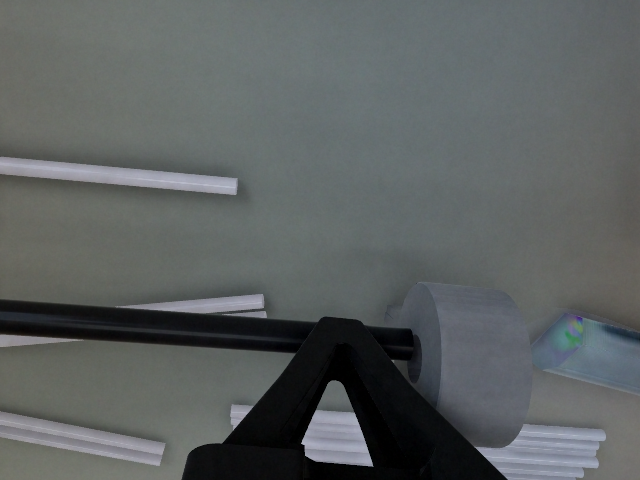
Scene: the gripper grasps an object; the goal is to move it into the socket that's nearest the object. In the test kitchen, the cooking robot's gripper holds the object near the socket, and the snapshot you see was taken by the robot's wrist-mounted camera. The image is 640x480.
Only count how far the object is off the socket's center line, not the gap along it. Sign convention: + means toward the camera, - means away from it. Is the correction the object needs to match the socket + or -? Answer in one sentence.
The correction is +.
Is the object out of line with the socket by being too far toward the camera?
No
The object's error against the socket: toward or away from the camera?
Away
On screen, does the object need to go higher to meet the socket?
No
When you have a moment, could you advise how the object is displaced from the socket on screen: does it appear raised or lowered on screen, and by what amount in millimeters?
Raised, 4.7 mm
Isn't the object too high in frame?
Yes
